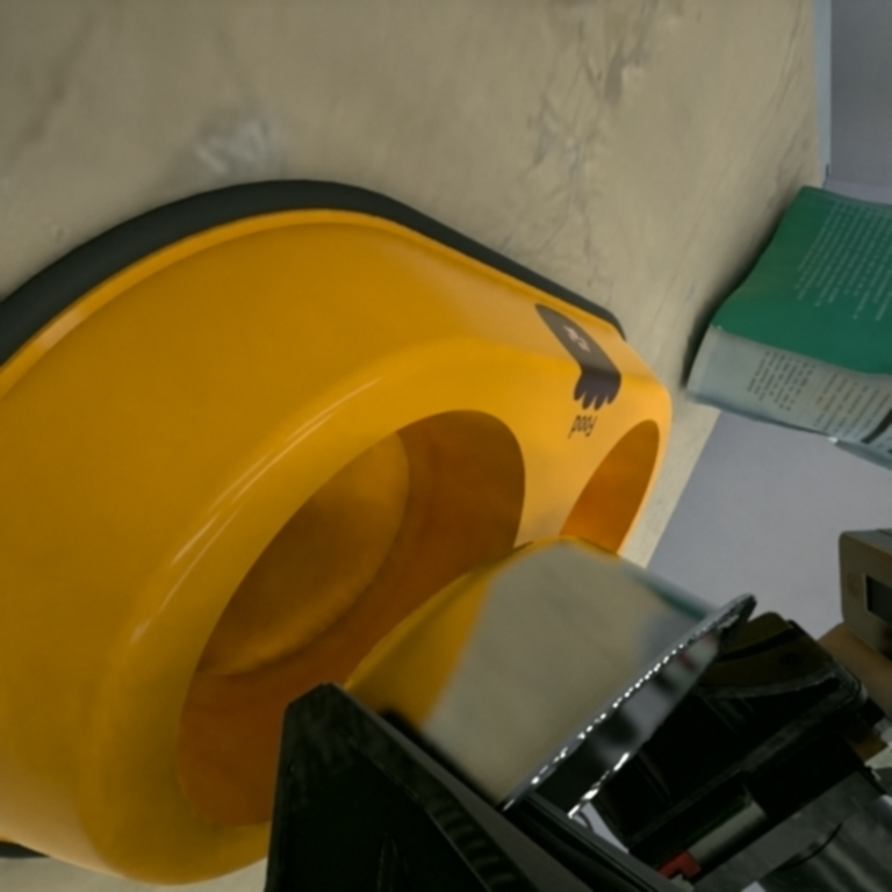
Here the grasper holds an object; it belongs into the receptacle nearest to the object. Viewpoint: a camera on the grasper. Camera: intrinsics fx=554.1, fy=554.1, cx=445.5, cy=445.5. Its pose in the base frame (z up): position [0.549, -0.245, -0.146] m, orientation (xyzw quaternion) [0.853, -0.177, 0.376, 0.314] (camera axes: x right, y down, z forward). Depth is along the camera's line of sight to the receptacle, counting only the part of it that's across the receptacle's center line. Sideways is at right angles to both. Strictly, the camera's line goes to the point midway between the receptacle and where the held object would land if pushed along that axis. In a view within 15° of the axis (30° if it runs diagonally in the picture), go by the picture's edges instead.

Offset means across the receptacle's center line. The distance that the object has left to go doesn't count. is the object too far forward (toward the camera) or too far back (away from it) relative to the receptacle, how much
too far back, 10.9 mm
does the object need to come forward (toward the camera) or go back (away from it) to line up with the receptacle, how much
forward, 10.9 mm
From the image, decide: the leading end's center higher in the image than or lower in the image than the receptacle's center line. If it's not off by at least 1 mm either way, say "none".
none
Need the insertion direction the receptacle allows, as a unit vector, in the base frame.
[0.00, 0.00, -1.00]
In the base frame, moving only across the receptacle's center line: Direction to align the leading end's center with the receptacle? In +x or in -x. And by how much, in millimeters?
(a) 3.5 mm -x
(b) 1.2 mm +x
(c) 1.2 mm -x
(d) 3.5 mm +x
a
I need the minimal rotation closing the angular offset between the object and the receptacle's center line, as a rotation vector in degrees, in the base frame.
[-4, 13, 0]
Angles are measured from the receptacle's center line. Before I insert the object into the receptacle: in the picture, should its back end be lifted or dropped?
Lifted
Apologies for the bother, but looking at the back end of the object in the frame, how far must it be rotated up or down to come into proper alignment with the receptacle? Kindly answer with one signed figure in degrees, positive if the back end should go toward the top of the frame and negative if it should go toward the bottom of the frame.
+14°
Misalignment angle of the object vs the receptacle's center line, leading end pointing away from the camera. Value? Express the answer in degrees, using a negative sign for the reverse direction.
0
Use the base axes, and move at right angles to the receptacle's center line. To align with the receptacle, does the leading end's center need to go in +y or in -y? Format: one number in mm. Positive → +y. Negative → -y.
10.4
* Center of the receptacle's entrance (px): (396, 616)
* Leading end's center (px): (456, 663)
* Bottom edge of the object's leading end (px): (322, 787)
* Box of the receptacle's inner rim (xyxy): [178, 409, 524, 825]
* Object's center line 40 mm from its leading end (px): (555, 794)
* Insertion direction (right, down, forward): [-0.75, -0.40, 0.52]
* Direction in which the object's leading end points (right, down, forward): [-0.59, -0.57, 0.57]
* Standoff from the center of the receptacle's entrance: 18.5 mm
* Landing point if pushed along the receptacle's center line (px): (409, 626)
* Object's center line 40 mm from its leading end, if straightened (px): (579, 762)
